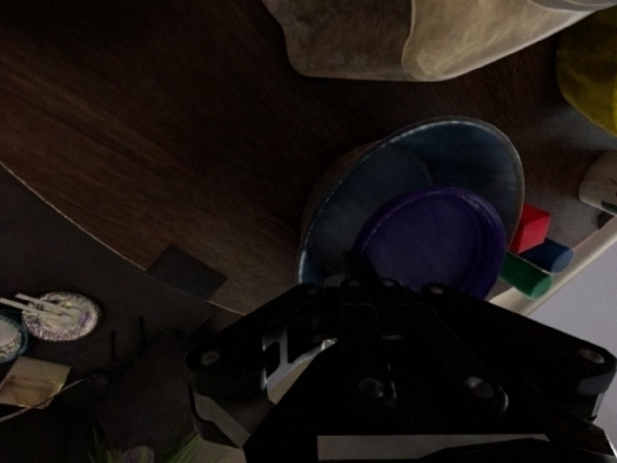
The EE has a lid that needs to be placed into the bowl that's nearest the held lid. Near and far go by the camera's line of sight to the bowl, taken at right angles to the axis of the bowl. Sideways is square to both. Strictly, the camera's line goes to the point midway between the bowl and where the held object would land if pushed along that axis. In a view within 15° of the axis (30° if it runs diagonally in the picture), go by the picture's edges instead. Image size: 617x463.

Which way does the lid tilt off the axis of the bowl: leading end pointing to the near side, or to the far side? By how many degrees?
Far side, 12°
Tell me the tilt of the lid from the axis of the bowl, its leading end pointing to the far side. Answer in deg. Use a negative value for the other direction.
12
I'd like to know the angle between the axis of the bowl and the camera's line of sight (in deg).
52°
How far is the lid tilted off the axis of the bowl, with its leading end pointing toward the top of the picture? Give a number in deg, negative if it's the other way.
0
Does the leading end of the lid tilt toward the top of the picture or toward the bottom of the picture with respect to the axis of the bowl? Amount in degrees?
0°
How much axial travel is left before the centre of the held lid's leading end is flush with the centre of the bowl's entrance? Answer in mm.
12.0 mm
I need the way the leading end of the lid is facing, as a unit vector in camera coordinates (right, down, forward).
[-0.19, -0.34, 0.92]
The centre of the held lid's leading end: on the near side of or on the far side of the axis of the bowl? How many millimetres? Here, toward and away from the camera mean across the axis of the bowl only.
Near side, 12.6 mm
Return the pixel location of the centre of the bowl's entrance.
(417, 254)
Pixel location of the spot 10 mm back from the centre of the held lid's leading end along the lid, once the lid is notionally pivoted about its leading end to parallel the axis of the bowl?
(428, 267)
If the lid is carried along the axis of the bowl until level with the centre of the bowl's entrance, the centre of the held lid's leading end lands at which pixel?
(405, 249)
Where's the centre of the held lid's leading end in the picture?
(417, 258)
